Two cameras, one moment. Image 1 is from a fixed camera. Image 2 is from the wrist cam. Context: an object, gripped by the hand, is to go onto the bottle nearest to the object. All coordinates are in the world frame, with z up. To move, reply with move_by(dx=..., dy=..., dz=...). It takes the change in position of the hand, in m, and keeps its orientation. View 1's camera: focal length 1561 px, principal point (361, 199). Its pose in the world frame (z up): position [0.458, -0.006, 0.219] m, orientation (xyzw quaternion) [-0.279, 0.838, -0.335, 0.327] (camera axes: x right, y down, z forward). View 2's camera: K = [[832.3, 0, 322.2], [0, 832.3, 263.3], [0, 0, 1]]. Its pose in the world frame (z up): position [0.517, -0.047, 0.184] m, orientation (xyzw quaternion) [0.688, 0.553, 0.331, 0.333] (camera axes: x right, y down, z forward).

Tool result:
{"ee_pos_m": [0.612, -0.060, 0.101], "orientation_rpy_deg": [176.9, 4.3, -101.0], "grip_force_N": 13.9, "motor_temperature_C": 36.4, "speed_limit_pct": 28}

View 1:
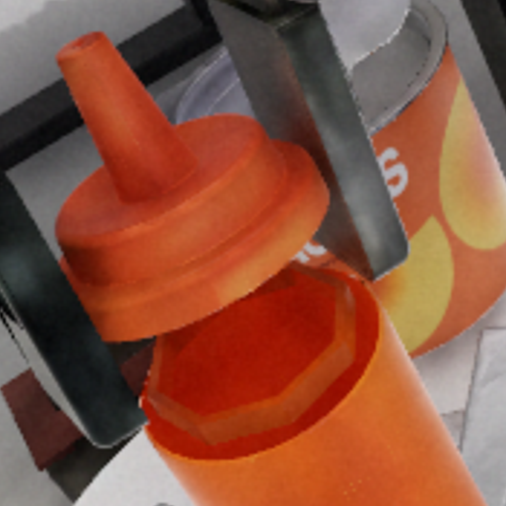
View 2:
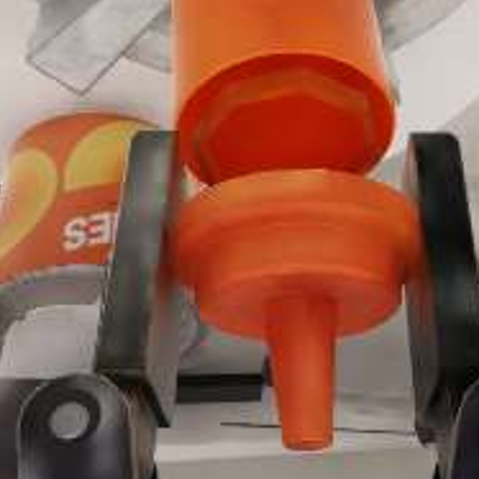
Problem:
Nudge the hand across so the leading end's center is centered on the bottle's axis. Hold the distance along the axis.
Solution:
move_by(dx=0.003, dy=-0.001, dz=0.000)
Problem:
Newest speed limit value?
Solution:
28%
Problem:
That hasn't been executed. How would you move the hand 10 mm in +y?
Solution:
move_by(dx=0.000, dy=0.010, dz=0.000)
